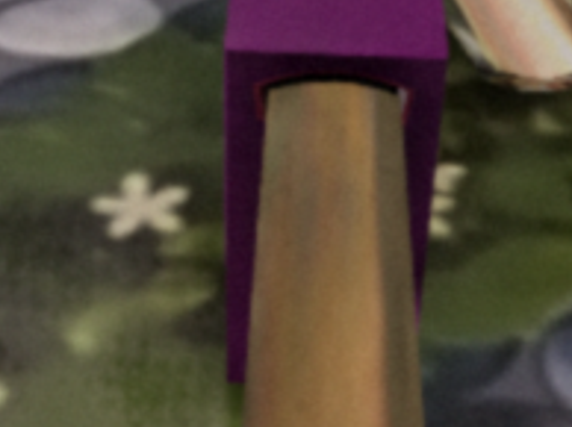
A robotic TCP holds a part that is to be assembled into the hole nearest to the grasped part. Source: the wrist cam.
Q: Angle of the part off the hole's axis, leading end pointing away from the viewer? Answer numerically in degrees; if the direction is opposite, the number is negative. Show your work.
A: If it were straight, the part would be seen about 36° from end-on
It's seen about 31° from end-on
Its rear end leans 36 - 31 = 5° toward the viewer, so its leading end points away from the viewer
=> +5
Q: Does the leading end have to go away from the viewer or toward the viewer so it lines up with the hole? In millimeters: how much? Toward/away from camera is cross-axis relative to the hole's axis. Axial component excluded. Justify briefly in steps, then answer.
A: Leading end at (334,99), hole at (333,96)
Gap along the axis ≈ 4.6 mm
Pushed straight in, it lands at (334,83)
Its miss has a component of 13.2 px toward the viewer
Scale that way ≈ 4.78 px/mm
Offset = 13.2 / 4.78 = 2.8 mm
=> away, 2.8 mm
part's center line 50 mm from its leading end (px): (333,285)
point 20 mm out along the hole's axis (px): (332,169)
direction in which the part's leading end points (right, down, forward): [-0.03, -0.56, 0.83]
